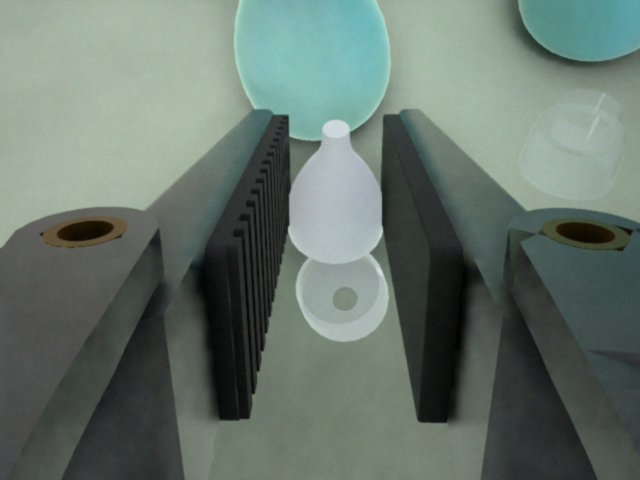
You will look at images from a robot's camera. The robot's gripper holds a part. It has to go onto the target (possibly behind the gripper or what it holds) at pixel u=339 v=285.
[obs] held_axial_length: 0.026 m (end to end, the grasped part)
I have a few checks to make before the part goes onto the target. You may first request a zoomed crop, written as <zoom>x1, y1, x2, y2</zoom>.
<zoom>140, 70, 470, 400</zoom>
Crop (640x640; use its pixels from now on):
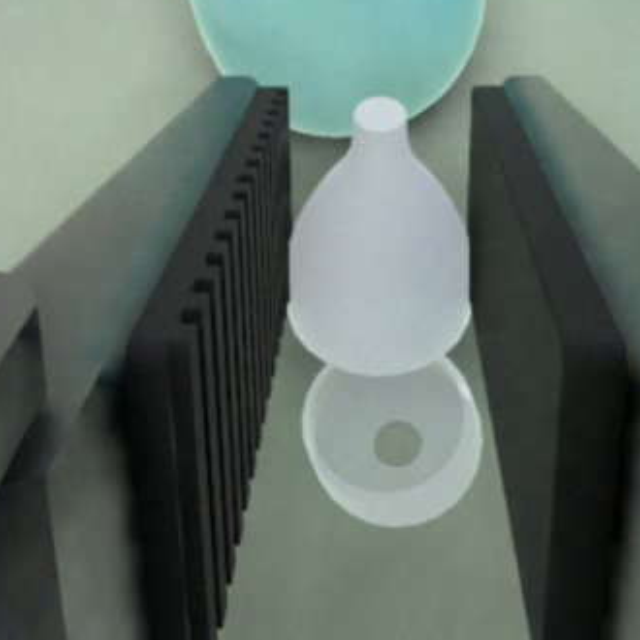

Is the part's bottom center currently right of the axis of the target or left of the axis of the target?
right

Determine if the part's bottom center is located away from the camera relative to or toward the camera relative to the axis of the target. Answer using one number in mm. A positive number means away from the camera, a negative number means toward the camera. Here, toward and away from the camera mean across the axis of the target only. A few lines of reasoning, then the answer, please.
Bottom at [378, 301], target at [386, 416]
Gap along the axis ≈ 9.0 mm
Pushed straight on, it lands at [388, 332]
Its miss has a component of 79.6 px away from the camera
Scale that way ≈ 8.44 px/mm
Offset = 79.6 / 8.44 = 9.4 mm
So: 9.4

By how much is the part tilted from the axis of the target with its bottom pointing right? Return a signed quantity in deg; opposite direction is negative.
-12

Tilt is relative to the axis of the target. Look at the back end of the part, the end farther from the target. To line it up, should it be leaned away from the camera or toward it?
Toward it

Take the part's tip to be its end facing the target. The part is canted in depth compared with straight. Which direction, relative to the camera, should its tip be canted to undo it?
Away from the camera

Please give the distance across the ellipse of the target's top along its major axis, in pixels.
176 px

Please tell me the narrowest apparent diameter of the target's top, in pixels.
165 px

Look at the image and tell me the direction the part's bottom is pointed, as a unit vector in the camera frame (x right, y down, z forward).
[0.01, 0.61, 0.79]

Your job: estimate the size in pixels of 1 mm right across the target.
9.1

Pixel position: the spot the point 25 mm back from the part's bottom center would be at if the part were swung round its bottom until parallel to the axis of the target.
[343, 189]

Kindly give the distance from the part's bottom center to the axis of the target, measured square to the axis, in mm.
10.0 mm
